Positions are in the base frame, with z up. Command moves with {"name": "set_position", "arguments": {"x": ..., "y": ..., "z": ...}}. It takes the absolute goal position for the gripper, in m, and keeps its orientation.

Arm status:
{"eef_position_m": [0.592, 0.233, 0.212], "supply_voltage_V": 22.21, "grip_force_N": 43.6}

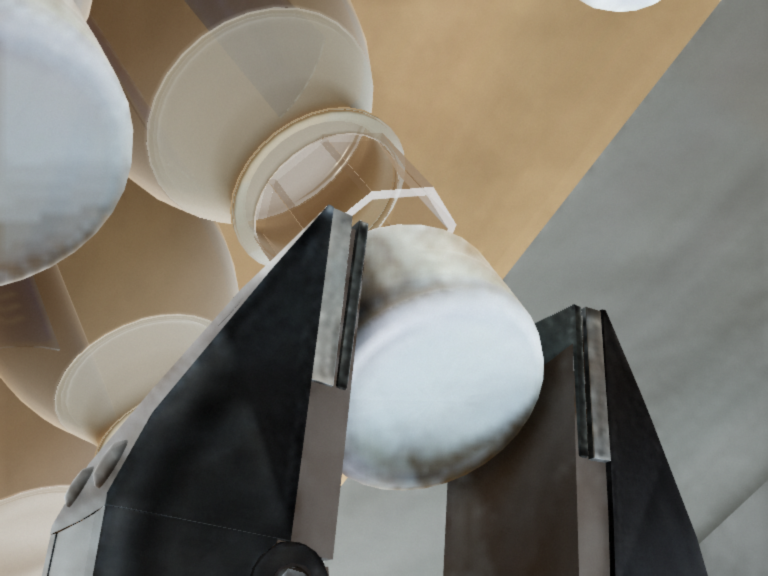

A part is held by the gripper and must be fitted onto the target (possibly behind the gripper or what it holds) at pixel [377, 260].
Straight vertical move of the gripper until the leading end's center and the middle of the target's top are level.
{"name": "set_position", "arguments": {"x": 0.592, "y": 0.233, "z": 0.204}}
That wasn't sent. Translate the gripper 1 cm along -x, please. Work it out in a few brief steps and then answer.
Now at [0.592, 0.233, 0.212]
Move by [-0.010, 0.000, 0.000]
x: 0.592 - 0.010 = 0.582
y: 0.233 + 0.000 = 0.233
z: 0.212 + 0.000 = 0.212
Answer: {"name": "set_position", "arguments": {"x": 0.582, "y": 0.233, "z": 0.212}}
